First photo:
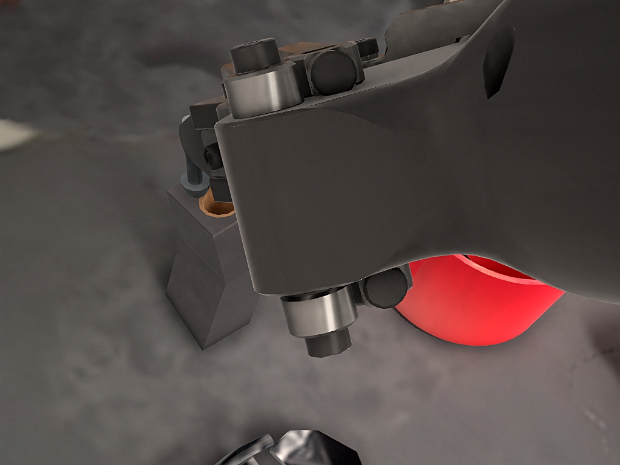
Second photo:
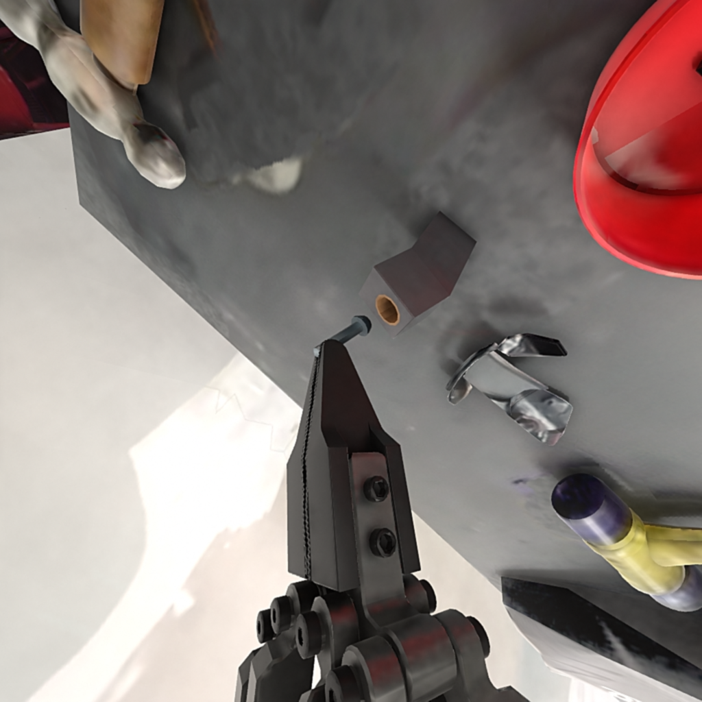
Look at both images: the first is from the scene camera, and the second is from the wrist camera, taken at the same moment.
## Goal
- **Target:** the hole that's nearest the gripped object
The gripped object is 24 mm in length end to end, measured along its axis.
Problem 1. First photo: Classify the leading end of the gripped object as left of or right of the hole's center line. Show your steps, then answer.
Leading end at (196, 191), hole at (221, 200)
Gap along the axis ≈ 6.0 mm
Pushed straight in, it lands at (201, 208)
Its miss has a component of 21.5 px left
Scale that way ≈ 4.11 px/mm
Offset = 21.5 / 4.11 = 5.2 mm
Answer: left
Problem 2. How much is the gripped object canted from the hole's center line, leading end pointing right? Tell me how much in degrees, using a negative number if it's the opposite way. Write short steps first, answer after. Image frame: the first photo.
Leading end at (196, 191)
10 mm back along its center line: (193, 161)
If it were straight, that would be at (188, 161)
The difference has a component of 5.4 px right
At about 4.29 px/mm, that's 5.4 / 4.29 = 1.3 mm
Its rear end leans asin(1.3 / 10) = 7° that way, so its leading end points left
Answer: -7
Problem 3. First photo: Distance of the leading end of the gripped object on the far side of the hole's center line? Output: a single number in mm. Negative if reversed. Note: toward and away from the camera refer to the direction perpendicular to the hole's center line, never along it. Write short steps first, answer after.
The first photo: leading end at (196, 191), hole at (221, 200)
The second photo: leading end at (366, 321), hole at (387, 310)
Let g be the gap along the axis, d the offset away from the first photo's camera, and s the offset to the right in the first photo
s ≈ -5.2 mm
In the first photo it looks 3.6 mm out along the axis: 0.71 g + 0.7 d + 0.01 s = 3.6
In the second photo it looks -0.1 mm across the axis (down is positive): -0.98 d + 0.19 s = -0.1
Solving: g = 6.0 mm, d = -0.9 mm
Answer: -0.9
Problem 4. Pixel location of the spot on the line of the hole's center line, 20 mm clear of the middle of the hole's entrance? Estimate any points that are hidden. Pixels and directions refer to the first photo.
(206, 141)
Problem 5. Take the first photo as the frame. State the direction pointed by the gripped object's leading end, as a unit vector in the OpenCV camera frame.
[0.00, 0.69, 0.73]
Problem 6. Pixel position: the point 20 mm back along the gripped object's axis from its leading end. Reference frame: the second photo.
(323, 349)
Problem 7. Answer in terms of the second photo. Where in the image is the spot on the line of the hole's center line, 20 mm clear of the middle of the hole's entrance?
(340, 337)
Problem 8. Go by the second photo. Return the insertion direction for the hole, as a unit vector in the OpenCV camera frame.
[0.77, -0.47, 0.43]
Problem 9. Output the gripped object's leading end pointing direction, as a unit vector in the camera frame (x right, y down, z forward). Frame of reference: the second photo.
[0.69, -0.48, 0.54]
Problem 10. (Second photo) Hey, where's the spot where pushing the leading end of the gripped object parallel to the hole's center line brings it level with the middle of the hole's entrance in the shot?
(379, 314)
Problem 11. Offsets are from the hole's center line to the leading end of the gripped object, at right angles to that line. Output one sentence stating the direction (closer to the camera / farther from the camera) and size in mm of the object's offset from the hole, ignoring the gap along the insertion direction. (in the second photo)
The object is 5.3 mm farther from the camera.
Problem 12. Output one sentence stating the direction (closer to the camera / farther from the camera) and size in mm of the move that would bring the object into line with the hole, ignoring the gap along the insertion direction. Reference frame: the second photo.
Move it 5.3 mm closer to the camera.
